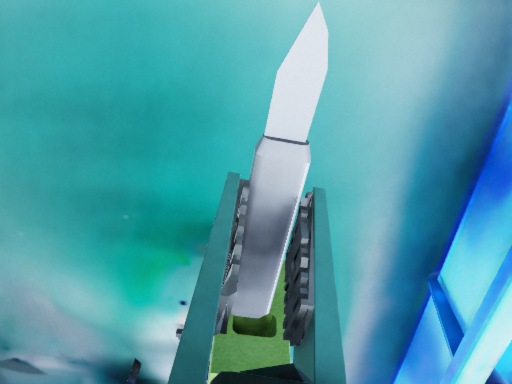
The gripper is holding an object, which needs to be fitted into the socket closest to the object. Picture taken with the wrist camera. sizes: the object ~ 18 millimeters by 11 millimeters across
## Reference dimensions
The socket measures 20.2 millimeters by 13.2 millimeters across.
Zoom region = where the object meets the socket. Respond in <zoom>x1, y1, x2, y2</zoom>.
<zoom>120, 124, 380, 384</zoom>
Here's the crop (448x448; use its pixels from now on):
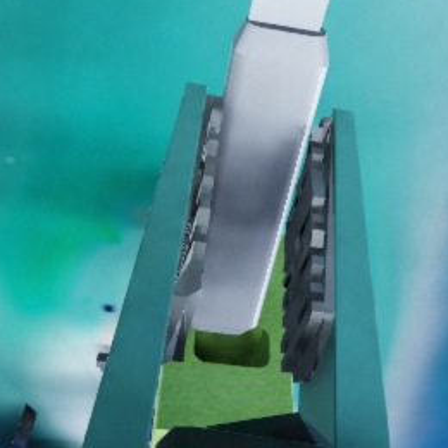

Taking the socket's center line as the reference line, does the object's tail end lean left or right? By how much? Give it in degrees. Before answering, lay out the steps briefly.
Leading end at [217, 319]
50 mm back along its center line: [258, 143]
If it were straight, that would be at [252, 152]
The difference has a component of 4.4 px right
At about 5.06 px/mm, that's 4.4 / 5.06 = 0.9 mm
Its tail end leans asin(0.9 / 50) = 1° that way, so its leading end points left
Answer: Right, 1 degree

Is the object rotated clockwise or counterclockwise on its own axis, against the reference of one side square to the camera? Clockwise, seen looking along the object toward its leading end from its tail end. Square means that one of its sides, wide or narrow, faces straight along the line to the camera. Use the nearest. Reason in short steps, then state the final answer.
Across its leading end, its midline runs from [184, 315] to [249, 323]
Square to the camera, that would run from [185, 311] to [249, 327]
So it's rolled about 8° counterclockwise
Answer: Counterclockwise

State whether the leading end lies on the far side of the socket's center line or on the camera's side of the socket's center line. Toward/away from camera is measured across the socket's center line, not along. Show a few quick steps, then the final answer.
Leading end at [217, 319], socket at [232, 343]
Gap along the axis ≈ 21.5 mm
Pushed straight in, it lands at [205, 375]
Its miss has a component of 36.8 px towards the camera
Scale that way ≈ 3.25 px/mm
Offset = 36.8 / 3.25 = 11.3 mm
Answer: Camera's side

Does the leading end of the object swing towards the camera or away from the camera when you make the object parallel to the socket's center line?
Away

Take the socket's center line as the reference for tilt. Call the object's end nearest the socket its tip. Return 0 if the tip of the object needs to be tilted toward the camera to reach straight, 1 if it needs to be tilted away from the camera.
1
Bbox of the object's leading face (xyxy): [184, 302, 249, 337]
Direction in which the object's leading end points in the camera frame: [-0.18, 0.85, 0.50]
